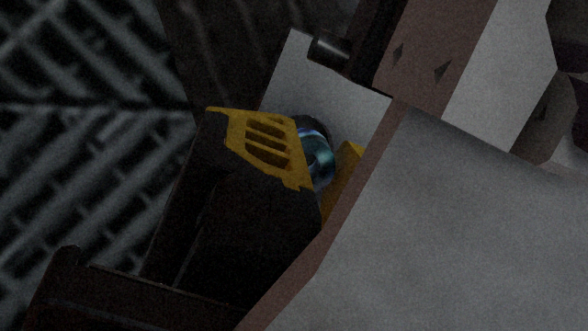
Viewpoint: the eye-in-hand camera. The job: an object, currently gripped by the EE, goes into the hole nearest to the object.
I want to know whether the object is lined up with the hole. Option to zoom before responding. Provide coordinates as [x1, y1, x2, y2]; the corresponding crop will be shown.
[260, 80, 400, 220]
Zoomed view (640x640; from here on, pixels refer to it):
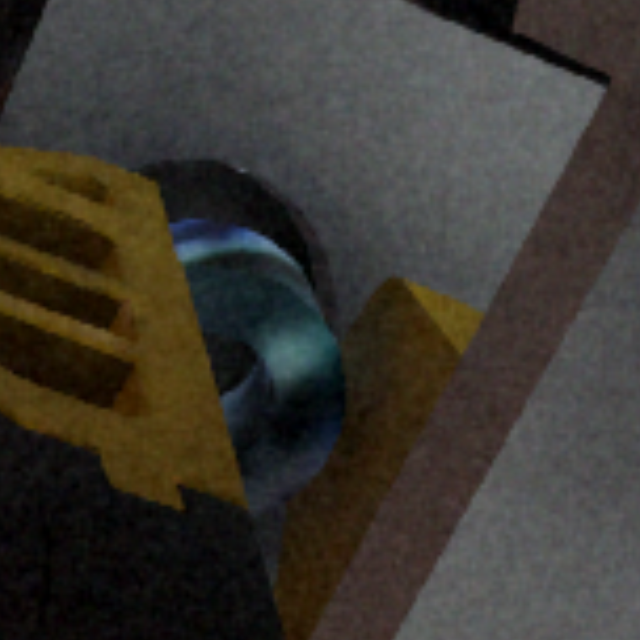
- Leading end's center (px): (195, 340)
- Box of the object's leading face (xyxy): [68, 217, 322, 459]
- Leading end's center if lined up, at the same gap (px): (226, 335)

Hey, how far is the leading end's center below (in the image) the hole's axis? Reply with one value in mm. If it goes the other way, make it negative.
0.3
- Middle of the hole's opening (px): (187, 309)
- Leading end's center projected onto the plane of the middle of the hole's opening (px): (160, 313)
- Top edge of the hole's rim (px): (188, 157)

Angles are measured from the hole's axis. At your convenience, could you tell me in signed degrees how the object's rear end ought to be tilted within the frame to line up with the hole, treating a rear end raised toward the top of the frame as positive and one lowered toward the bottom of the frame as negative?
+10°

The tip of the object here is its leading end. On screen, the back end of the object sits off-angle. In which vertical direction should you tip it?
Up
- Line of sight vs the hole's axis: 11°
